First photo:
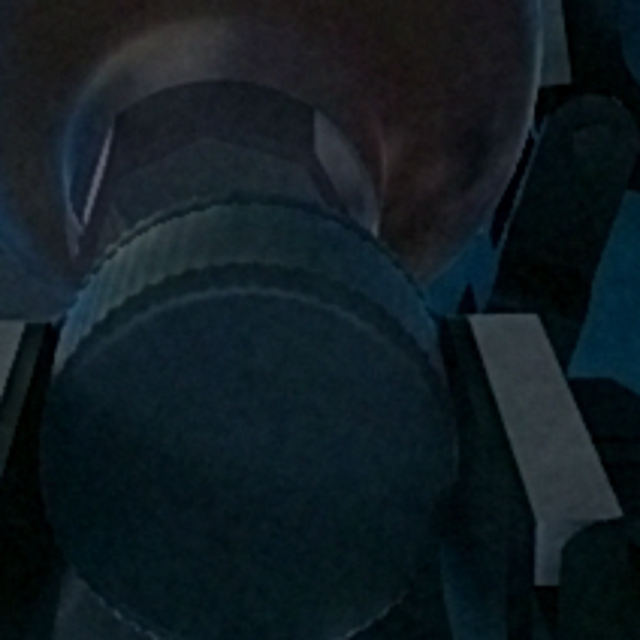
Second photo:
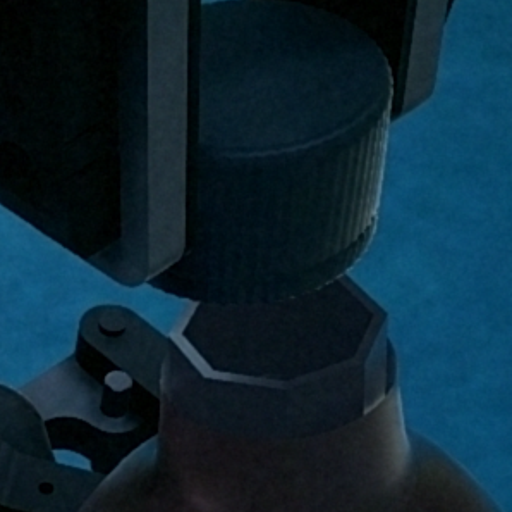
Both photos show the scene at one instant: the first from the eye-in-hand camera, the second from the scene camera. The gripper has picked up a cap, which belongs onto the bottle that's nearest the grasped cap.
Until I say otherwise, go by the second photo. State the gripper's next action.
Swing the cap's rear end 5° to the left and 6° away from the viewer, pivoting on its leading end. Shift the cap 4.1 mm to the right. Then slide it straight on.
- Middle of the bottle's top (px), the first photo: (220, 255)
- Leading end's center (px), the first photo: (249, 373)
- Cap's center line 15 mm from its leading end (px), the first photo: (248, 450)
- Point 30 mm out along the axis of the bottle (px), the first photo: (209, 439)
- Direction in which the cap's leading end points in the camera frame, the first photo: [0.02, -0.22, 0.97]
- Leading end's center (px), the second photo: (235, 217)
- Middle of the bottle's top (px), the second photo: (276, 324)
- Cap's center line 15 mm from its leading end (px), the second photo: (244, 103)
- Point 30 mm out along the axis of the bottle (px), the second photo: (271, 90)
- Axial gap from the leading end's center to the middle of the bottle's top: 14.6 mm
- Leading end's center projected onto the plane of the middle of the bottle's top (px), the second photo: (240, 324)
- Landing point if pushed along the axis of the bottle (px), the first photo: (252, 289)
